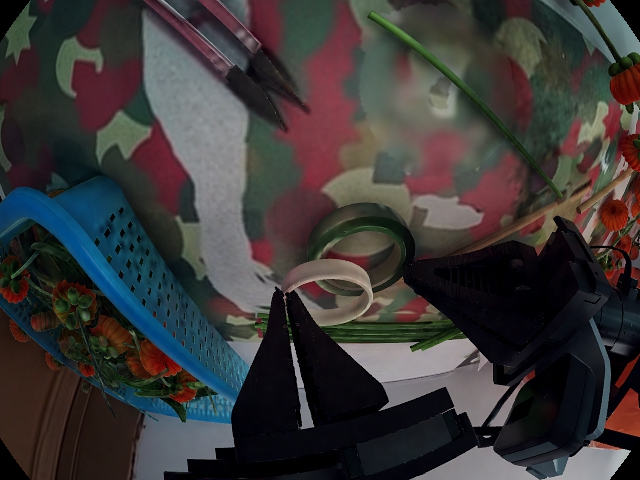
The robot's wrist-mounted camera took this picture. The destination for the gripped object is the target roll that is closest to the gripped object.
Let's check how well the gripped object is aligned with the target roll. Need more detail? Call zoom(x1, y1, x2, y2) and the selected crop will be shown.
zoom(130, 160, 440, 470)
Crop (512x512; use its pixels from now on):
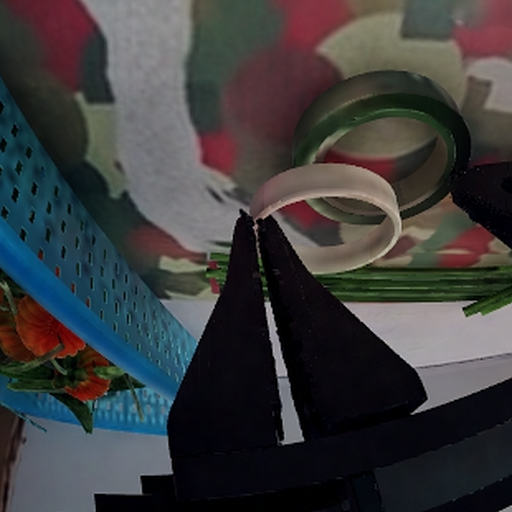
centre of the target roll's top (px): [385, 169]
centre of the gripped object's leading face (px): [323, 212]
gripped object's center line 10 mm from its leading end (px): [325, 237]
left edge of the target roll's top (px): [294, 186]

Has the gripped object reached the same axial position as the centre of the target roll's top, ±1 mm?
no
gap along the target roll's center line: 9.0 mm
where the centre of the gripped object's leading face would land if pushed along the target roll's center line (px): [321, 193]
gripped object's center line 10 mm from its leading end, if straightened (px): [325, 236]

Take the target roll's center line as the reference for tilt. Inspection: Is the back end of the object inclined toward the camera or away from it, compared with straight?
The back end is inclined 4° away from the camera.

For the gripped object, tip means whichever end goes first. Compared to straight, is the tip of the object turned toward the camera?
Yes

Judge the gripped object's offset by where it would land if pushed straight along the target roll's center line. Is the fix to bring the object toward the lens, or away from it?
Toward the lens, 5.9 mm.

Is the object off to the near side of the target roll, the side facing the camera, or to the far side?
far

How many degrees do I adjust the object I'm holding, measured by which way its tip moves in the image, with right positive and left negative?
-2°

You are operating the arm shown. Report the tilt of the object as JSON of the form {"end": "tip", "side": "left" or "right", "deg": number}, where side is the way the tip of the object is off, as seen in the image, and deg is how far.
{"end": "tip", "side": "right", "deg": 2}
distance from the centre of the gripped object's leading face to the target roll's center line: 24.1 mm
